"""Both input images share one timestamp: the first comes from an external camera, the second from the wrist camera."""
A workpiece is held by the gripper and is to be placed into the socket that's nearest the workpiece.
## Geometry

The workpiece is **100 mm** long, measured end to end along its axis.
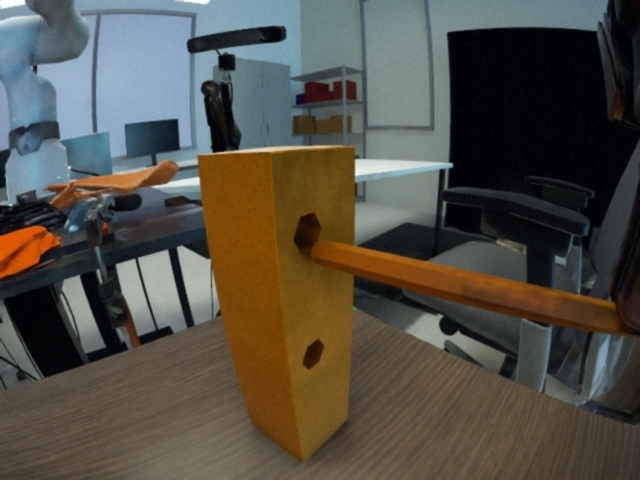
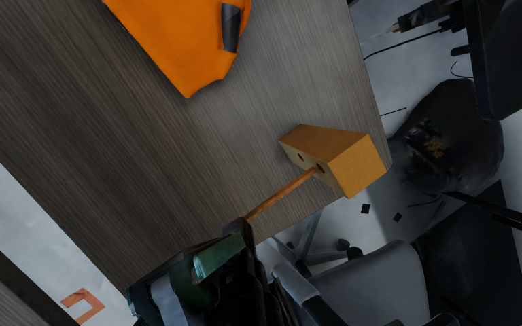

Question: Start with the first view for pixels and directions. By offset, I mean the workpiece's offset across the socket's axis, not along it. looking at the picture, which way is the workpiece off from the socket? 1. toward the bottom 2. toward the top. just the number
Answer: 1
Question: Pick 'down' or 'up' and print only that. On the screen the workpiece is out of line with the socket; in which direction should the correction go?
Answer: up
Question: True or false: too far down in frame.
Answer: True
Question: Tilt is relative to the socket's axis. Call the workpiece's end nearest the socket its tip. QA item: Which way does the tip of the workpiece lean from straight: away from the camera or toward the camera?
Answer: The tip leans 3° away from the camera.
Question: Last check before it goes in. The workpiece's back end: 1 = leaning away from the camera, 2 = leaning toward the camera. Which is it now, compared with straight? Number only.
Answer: 2
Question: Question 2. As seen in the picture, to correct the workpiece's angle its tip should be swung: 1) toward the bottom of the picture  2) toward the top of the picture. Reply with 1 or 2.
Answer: 2
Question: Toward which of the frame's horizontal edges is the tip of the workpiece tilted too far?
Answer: Toward the bottom edge
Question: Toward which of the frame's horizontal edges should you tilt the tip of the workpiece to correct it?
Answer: Toward the top edge
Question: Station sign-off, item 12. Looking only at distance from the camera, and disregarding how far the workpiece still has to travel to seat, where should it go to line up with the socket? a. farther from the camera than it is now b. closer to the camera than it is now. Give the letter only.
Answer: b
